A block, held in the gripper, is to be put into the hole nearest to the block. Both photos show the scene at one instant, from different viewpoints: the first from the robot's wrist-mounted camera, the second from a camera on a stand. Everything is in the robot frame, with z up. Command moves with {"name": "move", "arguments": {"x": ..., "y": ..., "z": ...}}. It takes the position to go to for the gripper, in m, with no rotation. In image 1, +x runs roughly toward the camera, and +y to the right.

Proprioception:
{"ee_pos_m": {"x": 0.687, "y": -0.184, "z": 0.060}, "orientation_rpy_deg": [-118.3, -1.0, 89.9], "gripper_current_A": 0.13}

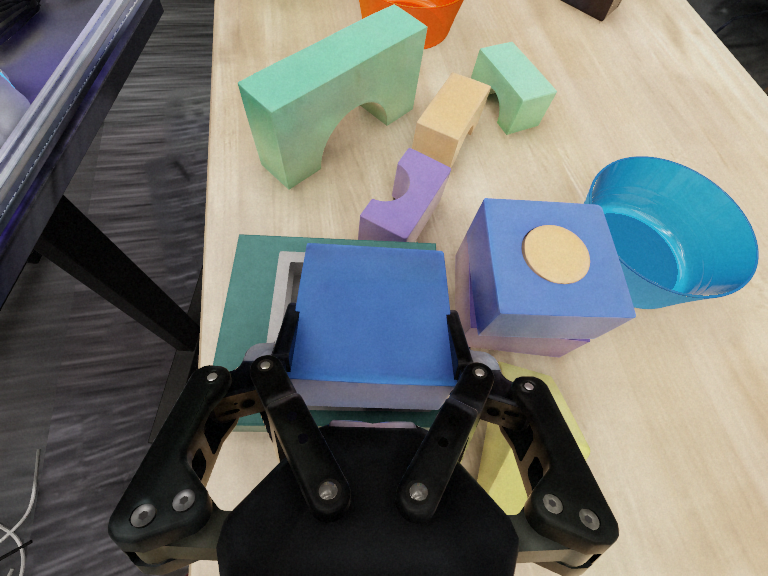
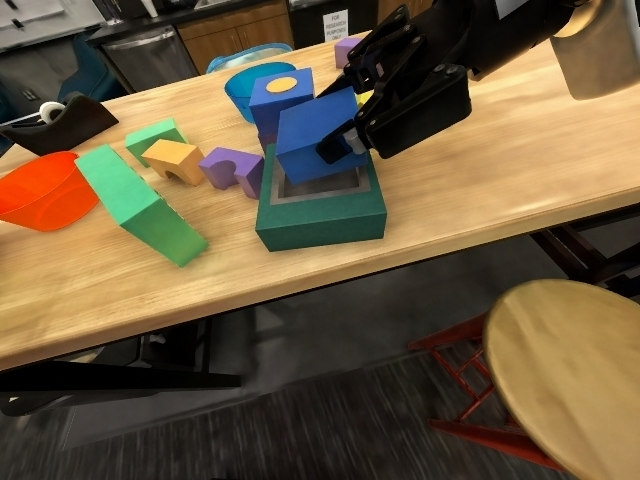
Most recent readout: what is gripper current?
0.13 A
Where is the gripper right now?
{"x": 0.687, "y": -0.184, "z": 0.060}
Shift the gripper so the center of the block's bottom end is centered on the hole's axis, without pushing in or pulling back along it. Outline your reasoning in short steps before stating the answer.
Now at {"x": 0.687, "y": -0.184, "z": 0.060}
Move by {"x": -0.011, "y": -0.011, "z": 0.000}
x: 0.687 - 0.011 = 0.676
y: -0.184 - 0.011 = -0.195
z: 0.060 + 0.000 = 0.060
Answer: {"name": "move", "arguments": {"x": 0.676, "y": -0.195, "z": 0.060}}
